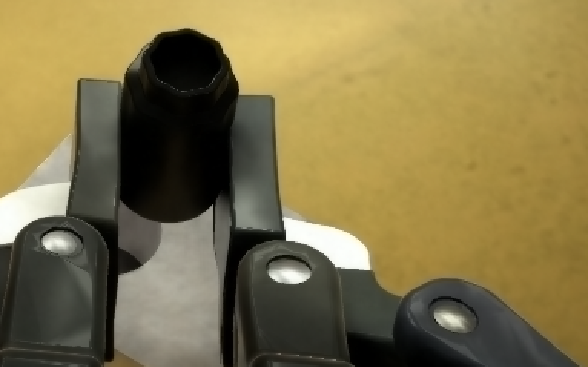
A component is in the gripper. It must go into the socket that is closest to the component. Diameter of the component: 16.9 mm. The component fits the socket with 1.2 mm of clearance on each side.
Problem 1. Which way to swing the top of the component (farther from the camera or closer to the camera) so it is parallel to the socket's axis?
Farther
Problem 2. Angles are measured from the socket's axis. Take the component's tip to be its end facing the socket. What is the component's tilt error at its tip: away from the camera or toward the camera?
The tip is off by 8° away from the camera.
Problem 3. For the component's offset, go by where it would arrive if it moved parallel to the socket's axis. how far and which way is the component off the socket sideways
9 mm right
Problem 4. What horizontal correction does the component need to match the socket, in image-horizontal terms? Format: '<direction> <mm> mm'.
left 9 mm
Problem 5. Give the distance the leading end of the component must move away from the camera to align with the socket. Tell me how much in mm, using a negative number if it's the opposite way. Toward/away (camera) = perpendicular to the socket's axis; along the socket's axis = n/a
4
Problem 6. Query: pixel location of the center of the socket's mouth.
[103, 227]
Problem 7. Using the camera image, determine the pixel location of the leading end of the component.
[166, 174]
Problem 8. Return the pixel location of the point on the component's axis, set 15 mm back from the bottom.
[175, 119]
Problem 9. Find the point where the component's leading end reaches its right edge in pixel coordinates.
[222, 182]
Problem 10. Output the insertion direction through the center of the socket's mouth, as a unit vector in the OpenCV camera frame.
[-0.09, 0.68, 0.73]
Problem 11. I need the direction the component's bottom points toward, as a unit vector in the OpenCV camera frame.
[-0.07, 0.58, 0.81]
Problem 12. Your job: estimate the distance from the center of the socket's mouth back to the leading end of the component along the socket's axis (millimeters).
21
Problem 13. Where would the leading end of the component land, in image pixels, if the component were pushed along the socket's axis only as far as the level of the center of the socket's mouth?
[152, 255]
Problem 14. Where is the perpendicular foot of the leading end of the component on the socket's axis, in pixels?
[113, 145]
